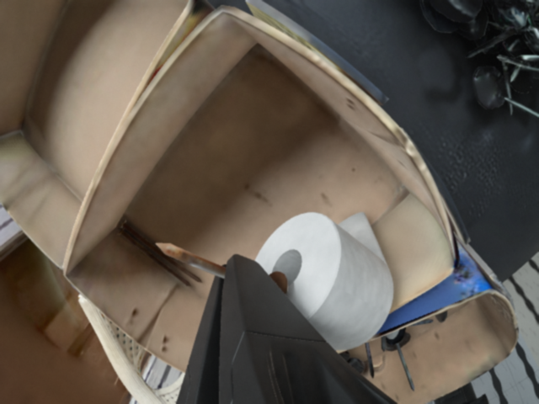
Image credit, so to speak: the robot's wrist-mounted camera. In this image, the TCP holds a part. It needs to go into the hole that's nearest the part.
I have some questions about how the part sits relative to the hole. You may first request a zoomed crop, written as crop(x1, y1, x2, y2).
crop(110, 180, 320, 390)
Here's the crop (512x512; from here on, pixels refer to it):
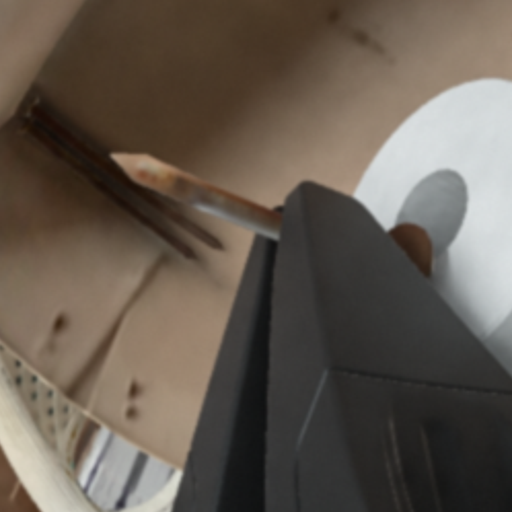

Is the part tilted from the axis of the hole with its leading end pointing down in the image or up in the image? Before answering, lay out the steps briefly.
Leading end at (403, 273)
30 mm back along its center line: (221, 204)
If it were straight, that would be at (227, 189)
The difference has a component of 15.2 px down in the image
At about 7.84 px/mm, that's 15.2 / 7.84 = 1.9 mm
Its tail end leans asin(1.9 / 30) = 4° that way, so its leading end points up in the image
Final answer: Up

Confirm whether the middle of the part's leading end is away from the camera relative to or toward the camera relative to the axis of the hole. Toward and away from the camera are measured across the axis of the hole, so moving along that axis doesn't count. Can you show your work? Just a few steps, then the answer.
Leading end at (403, 273), hole at (428, 216)
Gap along the axis ≈ 2.9 mm
Pushed straight in, it lands at (418, 279)
Its miss has a component of 18.4 px toward the camera
Scale that way ≈ 3.92 px/mm
Offset = 18.4 / 3.92 = 4.7 mm
Final answer: Toward

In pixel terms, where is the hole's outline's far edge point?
(401, 205)

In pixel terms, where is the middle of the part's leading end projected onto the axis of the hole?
(415, 209)
